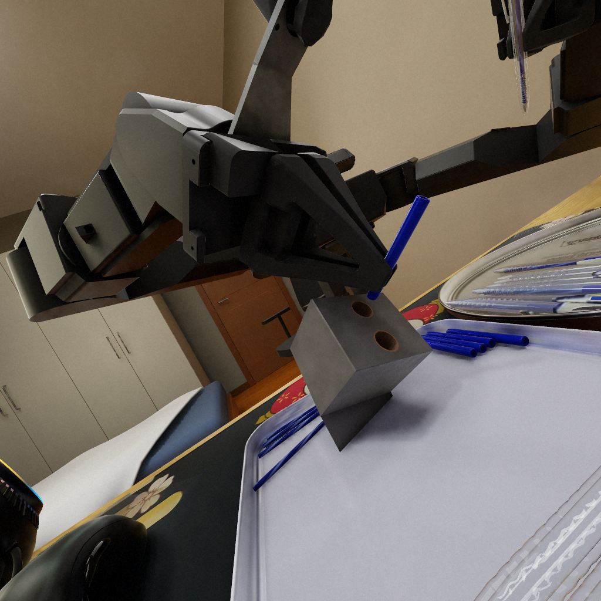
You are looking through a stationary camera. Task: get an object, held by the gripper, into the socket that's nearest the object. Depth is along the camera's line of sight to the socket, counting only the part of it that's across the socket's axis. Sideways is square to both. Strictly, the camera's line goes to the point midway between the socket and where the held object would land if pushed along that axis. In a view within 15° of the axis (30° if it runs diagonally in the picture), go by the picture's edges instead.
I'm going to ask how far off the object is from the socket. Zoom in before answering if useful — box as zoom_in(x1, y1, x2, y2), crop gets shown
zoom_in(310, 240, 410, 340)
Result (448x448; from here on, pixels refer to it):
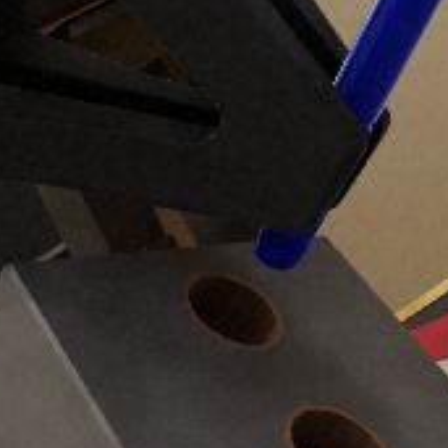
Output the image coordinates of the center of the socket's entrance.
(233, 309)
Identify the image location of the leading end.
(272, 259)
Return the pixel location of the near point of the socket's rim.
(217, 334)
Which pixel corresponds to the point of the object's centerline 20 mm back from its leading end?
(342, 126)
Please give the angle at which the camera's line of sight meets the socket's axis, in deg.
55
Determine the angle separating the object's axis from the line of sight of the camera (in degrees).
59
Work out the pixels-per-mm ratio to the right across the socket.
8.1
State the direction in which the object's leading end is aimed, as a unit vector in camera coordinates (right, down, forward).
[-0.23, 0.76, 0.61]
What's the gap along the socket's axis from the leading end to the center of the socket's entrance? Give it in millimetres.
6.6 mm
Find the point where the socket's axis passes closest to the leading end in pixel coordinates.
(256, 272)
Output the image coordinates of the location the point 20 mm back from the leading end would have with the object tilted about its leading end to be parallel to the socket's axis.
(352, 132)
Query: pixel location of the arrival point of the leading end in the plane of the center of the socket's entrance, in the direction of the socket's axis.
(249, 296)
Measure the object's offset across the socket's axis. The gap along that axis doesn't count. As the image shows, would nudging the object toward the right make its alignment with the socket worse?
Yes
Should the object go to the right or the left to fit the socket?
It should go to the left.
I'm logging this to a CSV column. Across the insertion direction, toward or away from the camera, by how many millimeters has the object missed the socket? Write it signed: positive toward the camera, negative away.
-4.4
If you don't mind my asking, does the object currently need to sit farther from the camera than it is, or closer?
closer
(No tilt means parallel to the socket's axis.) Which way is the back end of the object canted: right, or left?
It's canted left.
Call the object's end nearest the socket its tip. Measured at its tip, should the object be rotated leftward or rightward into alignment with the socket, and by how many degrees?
Leftward, 4°
